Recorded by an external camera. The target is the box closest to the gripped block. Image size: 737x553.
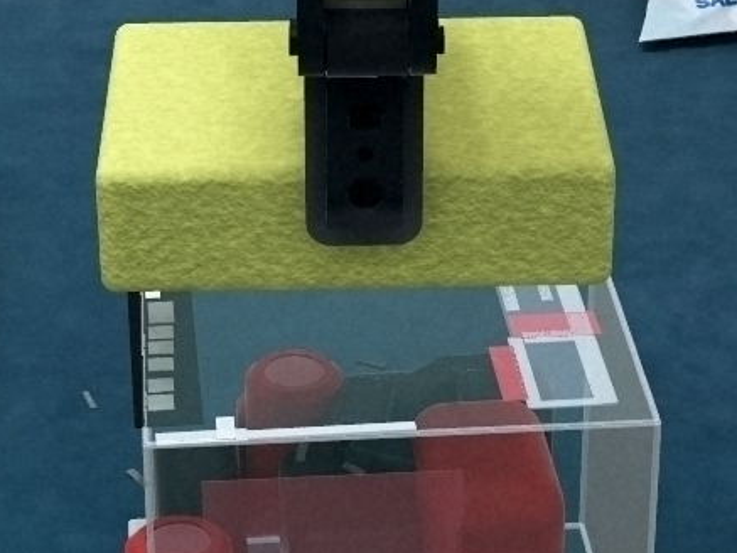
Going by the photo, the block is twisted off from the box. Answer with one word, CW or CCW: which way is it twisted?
CW
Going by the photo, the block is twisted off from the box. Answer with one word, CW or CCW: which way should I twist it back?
CCW
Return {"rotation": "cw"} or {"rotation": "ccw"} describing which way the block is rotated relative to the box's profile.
{"rotation": "cw"}
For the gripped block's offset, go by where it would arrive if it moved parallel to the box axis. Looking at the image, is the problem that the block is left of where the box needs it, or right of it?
It's left of it.
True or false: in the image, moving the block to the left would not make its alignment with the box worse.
False
